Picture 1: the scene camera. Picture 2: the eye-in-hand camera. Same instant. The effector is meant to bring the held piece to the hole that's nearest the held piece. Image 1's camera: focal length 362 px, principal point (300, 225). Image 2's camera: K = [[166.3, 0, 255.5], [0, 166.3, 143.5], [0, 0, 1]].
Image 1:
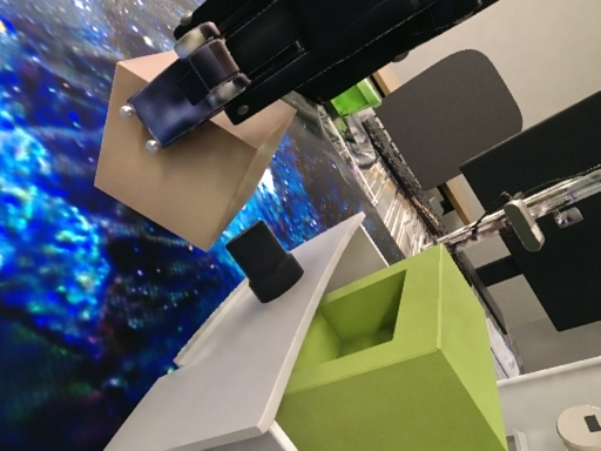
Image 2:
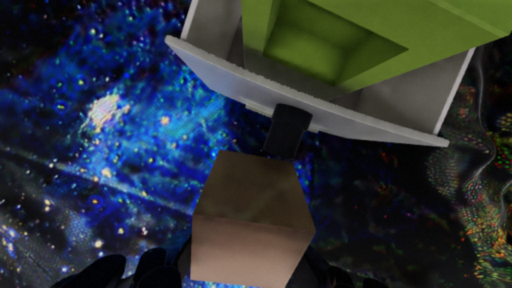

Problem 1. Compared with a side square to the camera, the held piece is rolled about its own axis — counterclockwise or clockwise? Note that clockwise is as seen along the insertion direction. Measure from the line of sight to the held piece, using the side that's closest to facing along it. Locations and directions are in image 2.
clockwise
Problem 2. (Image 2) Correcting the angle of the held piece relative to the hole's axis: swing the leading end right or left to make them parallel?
right
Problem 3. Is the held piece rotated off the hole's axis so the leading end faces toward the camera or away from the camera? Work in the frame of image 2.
toward
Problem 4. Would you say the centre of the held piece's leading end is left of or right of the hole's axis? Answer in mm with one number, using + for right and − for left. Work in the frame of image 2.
-3.1
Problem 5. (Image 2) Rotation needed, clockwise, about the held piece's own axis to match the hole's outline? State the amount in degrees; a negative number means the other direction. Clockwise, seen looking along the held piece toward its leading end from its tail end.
-3
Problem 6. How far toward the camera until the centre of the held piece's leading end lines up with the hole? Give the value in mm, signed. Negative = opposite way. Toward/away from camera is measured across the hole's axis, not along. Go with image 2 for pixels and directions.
-0.7
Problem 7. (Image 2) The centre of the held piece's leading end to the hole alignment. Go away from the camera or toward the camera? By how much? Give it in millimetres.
0.7 mm away
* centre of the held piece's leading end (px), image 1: (254, 178)
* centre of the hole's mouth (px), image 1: (345, 320)
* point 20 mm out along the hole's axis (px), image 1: (323, 287)
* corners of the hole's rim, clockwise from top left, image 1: (316, 307), (407, 268), (392, 340), (275, 379)
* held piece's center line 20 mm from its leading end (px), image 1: (217, 156)
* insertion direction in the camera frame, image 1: [0.55, 0.83, 0.11]
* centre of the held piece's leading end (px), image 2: (256, 180)
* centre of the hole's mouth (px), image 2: (314, 53)
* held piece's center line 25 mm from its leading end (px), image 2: (249, 208)
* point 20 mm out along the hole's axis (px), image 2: (301, 85)
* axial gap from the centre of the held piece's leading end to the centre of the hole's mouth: 83.0 mm
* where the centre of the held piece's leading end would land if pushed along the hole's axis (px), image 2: (309, 51)
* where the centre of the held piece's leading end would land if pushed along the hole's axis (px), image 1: (347, 316)
